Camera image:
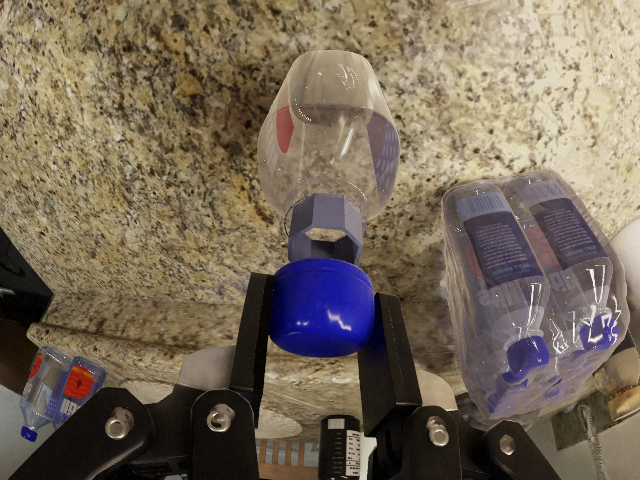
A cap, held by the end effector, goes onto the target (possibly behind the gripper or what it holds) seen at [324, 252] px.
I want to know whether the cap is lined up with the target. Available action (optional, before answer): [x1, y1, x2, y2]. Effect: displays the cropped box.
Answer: [220, 150, 430, 360]
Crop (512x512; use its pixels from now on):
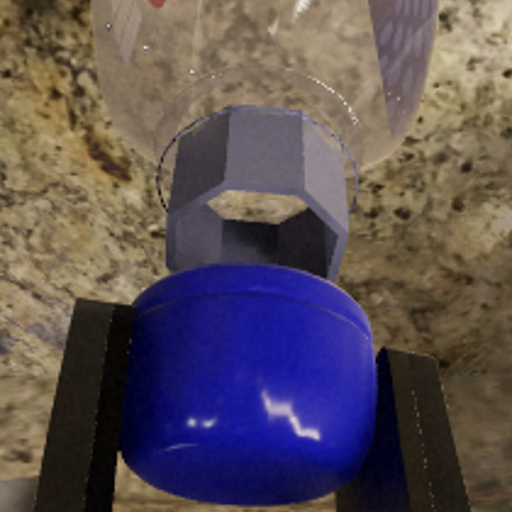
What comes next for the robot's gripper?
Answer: Tilt the cap's rear end 8.1° toward the camera, pivoting on its leading end. Then slide it straight on.
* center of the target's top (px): (254, 251)
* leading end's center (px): (248, 325)
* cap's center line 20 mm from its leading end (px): (240, 474)
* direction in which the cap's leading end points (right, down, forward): [0.05, -0.80, 0.60]
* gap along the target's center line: 13.1 mm
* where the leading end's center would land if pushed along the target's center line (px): (252, 250)
